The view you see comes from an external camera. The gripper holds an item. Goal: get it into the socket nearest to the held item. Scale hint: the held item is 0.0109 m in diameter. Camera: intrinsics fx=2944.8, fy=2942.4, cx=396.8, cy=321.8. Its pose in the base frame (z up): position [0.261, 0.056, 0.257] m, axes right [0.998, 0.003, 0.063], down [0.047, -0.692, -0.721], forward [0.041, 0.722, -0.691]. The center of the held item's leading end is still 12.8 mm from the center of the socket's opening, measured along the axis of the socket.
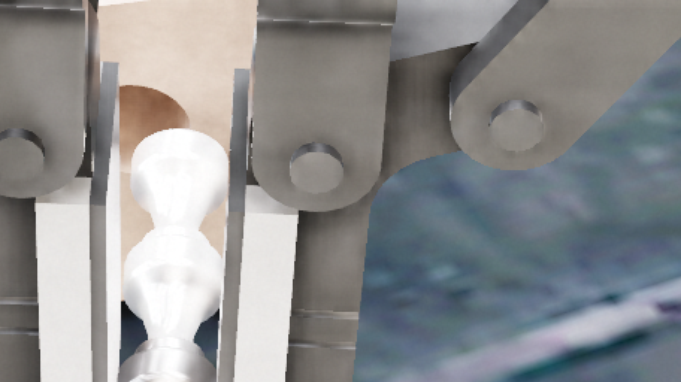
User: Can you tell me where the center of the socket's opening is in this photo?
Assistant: [134, 129]
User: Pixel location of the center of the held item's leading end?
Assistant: [180, 161]
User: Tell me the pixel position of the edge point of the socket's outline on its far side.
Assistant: [130, 173]
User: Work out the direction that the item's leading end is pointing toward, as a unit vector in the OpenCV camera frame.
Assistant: [-0.01, -0.75, 0.66]
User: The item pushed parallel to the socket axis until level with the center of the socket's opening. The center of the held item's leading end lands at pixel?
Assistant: [186, 89]
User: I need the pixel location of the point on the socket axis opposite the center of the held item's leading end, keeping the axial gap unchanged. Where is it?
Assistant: [126, 201]
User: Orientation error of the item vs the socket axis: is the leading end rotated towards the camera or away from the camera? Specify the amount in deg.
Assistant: Towards, 5°
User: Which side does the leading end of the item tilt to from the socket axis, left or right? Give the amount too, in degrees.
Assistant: Left, 1°
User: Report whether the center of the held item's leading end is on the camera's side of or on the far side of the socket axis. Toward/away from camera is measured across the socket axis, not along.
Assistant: Camera's side
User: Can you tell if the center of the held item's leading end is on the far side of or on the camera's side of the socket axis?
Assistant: Camera's side
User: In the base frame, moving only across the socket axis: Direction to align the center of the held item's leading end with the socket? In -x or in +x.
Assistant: -x
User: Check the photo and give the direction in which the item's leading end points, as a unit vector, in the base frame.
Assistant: [-0.02, 1.00, 0.08]
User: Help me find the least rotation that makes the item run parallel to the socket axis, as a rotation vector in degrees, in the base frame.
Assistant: [-5, 0, -1]
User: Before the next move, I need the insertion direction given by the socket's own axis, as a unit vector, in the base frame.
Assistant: [0.00, 1.00, 0.00]
